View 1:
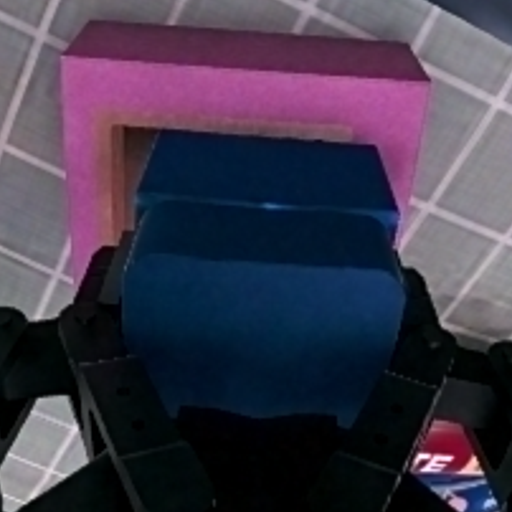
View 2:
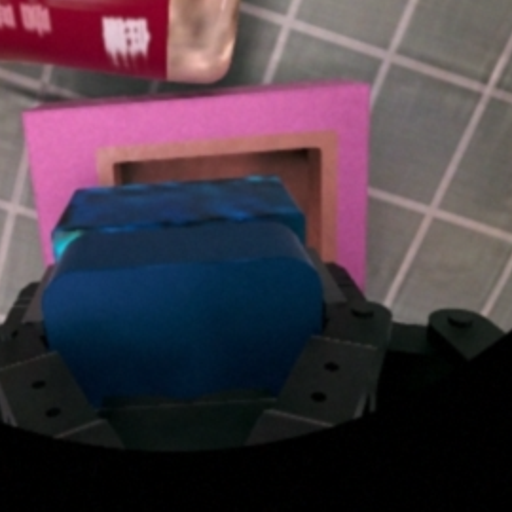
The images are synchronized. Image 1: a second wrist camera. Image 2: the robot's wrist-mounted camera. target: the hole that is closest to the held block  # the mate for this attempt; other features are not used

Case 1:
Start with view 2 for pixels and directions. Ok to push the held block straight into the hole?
Not yet. Swing the held block's back end 3 degrees nearer to the camera, pivoting on its leading end. Move the held block 1.3 cm to the right and 0.4 cm nearer to the camera. Then push it straight in.
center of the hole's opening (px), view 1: [216, 226]
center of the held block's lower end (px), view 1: [259, 230]
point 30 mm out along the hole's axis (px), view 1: [210, 286]
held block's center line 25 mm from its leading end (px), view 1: [258, 278]
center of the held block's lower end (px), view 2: [182, 275]
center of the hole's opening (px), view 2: [221, 253]
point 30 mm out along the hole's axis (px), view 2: [228, 288]
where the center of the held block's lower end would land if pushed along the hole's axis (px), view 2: [182, 267]
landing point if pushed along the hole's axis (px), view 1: [259, 218]
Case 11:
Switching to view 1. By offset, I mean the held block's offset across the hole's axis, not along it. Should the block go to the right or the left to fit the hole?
It should go to the left.
